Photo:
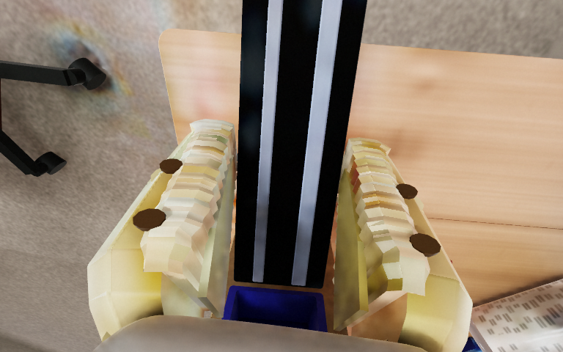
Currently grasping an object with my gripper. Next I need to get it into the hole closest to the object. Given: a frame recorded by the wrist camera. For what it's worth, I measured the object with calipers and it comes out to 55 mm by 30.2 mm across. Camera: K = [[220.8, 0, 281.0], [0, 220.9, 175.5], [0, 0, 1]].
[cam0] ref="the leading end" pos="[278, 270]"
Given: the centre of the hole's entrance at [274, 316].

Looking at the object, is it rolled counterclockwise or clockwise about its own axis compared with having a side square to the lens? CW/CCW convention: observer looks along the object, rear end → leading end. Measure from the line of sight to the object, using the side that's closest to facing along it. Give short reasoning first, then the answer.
Across its leading end, its midline runs from [238, 266] to [319, 273]
Square to the camera, that would run from [238, 266] to [319, 274]
So it's rolled about 2° counterclockwise
Answer: Counterclockwise

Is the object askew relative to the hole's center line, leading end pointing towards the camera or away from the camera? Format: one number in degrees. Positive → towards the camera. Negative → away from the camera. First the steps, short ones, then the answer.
If it were straight, the object would be seen about 35° from end-on
It's seen about 52° from end-on
Its rear end leans 52 - 35 = 17° away from the camera, so its leading end points towards the camera
Answer: 17

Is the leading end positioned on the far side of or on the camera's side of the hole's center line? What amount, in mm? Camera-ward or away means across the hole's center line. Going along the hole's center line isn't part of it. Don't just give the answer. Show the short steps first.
Leading end at [278, 270], hole at [274, 316]
Gap along the axis ≈ 19.0 mm
Pushed straight in, it lands at [276, 286]
Its miss has a component of 30.1 px away from the camera
Scale that way ≈ 1.49 px/mm
Offset = 30.1 / 1.49 = 20.2 mm
Answer: Far side, 20.2 mm
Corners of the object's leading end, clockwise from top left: [242, 253], [316, 260], [323, 290], [233, 282]
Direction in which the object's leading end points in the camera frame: [-0.08, 0.96, 0.25]
